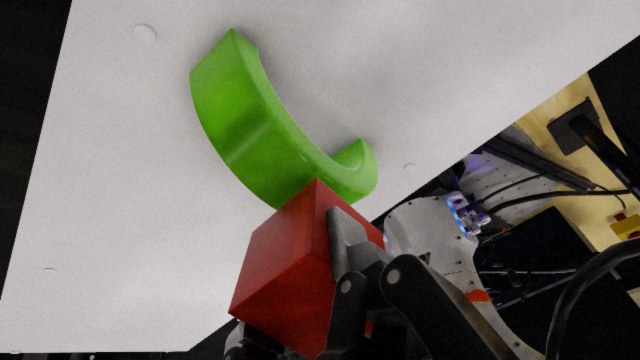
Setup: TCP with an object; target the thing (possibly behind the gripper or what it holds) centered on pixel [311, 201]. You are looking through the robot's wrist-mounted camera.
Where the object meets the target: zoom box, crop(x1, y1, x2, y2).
crop(190, 110, 420, 340)
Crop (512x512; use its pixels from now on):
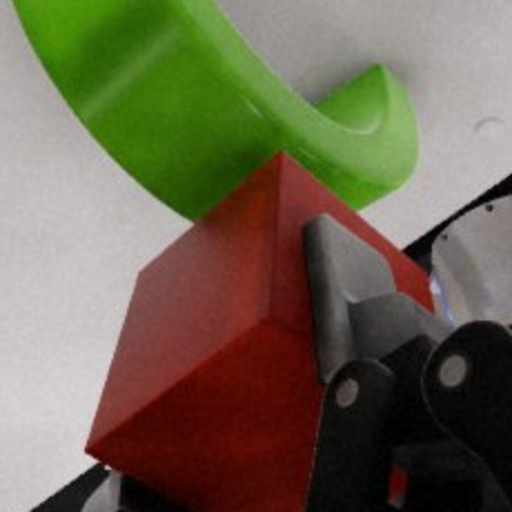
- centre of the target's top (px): (270, 202)
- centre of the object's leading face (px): (282, 272)
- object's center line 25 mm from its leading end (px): (280, 349)
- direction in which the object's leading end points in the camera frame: [0.02, -0.53, 0.85]
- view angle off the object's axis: 41°
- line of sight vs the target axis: 56°
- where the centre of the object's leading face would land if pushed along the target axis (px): (271, 207)
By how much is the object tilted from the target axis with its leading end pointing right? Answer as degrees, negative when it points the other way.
8
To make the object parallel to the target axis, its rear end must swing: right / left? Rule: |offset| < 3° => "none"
right
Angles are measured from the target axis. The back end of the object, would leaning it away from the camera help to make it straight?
Yes
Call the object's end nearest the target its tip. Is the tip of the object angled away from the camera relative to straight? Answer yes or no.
yes
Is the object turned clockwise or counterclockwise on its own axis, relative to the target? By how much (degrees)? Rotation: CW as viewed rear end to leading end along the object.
4° counterclockwise
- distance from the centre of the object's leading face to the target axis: 2.1 mm
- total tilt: 22°
